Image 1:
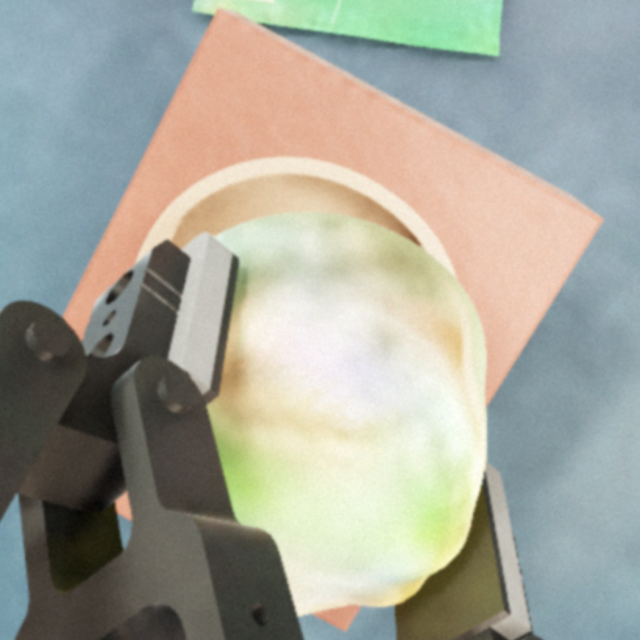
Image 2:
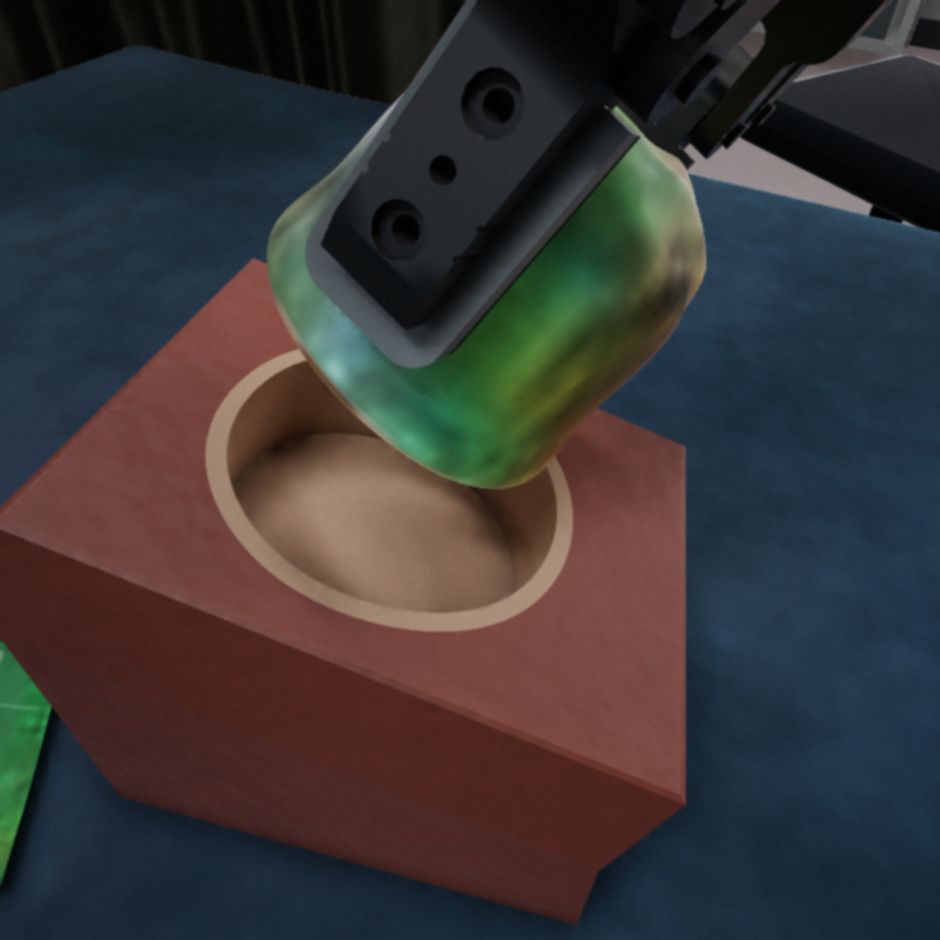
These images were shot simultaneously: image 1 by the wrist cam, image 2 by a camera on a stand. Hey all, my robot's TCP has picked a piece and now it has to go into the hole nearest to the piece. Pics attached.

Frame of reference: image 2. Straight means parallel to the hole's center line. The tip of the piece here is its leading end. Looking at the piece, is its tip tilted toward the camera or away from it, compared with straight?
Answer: toward

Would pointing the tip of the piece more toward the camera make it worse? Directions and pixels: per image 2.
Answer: Yes

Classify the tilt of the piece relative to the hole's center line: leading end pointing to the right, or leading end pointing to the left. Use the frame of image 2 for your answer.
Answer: Left

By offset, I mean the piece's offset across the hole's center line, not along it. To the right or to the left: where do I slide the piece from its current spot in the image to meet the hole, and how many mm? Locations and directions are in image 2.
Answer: To the right, 5.9 mm

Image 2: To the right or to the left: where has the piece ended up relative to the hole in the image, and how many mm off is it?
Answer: To the left, 5.9 mm

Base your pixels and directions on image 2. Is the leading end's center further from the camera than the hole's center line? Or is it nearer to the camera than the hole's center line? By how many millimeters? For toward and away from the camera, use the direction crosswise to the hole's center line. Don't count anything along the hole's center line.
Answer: Further, 4.1 mm

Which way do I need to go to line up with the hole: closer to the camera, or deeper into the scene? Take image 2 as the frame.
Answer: Closer to the camera.
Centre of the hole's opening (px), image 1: (292, 321)
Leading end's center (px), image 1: (318, 337)
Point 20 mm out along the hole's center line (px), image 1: (287, 350)
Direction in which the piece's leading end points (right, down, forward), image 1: [0.09, -0.57, 0.82]
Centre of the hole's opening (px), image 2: (402, 466)
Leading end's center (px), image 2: (411, 351)
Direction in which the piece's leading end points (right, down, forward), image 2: [-0.67, 0.58, 0.46]
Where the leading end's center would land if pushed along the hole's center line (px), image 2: (378, 441)
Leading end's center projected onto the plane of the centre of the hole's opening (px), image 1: (321, 305)

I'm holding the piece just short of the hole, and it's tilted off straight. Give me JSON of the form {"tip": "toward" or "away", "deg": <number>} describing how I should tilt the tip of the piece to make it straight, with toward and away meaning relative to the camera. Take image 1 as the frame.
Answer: {"tip": "away", "deg": 23}

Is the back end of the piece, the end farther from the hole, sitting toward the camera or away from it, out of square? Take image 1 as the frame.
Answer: Away from it
